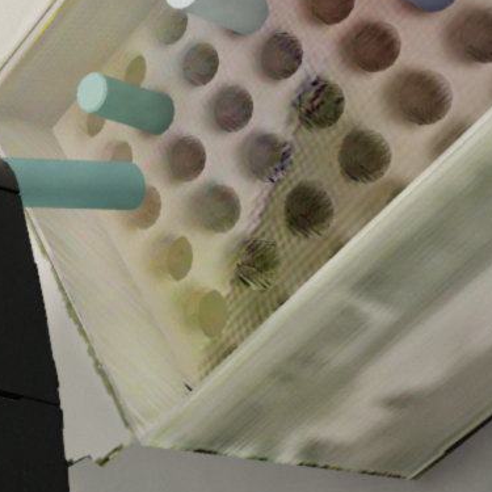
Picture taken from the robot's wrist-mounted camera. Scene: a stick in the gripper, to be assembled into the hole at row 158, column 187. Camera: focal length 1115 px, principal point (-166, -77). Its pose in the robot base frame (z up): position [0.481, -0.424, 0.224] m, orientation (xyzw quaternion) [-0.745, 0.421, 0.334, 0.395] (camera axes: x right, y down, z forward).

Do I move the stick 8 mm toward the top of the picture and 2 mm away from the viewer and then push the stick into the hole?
Not yet. Swing the stick's back end 10.8° toward the top of the picture and 3.8° toward the viewer, pivoting on its leading end. Then make that move, and guide it straight in.

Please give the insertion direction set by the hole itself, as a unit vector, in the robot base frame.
[0.00, 0.00, -1.00]

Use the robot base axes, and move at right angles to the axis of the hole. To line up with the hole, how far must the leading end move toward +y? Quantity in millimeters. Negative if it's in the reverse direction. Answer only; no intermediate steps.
5

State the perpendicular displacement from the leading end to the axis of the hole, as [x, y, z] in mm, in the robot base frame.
[6.7, 4.7, 0.0]

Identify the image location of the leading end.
(129, 186)

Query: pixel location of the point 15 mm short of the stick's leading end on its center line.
(62, 183)

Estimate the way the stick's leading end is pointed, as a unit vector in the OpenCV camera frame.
[0.90, 0.12, 0.42]

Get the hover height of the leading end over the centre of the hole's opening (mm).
15

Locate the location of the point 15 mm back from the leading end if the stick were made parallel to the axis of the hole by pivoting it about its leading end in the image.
(69, 169)

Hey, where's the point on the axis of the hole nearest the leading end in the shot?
(131, 141)

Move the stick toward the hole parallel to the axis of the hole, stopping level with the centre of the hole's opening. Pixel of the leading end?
(186, 201)
